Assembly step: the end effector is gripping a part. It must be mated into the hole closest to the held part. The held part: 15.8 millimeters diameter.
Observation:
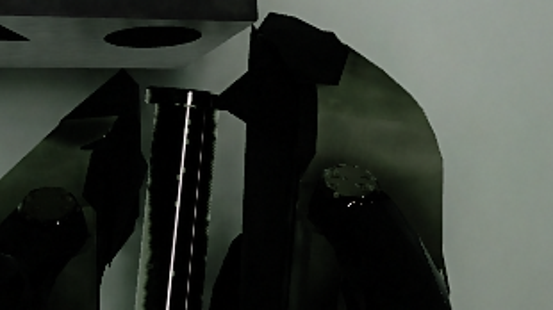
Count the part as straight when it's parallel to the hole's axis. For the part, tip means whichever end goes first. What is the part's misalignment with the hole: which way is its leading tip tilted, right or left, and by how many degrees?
Right, 8 degrees
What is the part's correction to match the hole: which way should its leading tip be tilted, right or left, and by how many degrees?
Left, 8 degrees
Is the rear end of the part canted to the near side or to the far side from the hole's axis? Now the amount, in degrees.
Far side, 8 degrees
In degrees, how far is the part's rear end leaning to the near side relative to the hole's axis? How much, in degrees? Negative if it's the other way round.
-8
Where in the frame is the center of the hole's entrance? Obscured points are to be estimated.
(153, 37)
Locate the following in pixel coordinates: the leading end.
(189, 90)
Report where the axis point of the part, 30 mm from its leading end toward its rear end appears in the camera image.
(173, 259)
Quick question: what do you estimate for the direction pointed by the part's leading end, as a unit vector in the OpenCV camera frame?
[0.09, -0.97, 0.20]
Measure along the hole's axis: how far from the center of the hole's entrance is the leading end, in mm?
10 mm
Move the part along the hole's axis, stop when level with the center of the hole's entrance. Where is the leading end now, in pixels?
(186, 38)
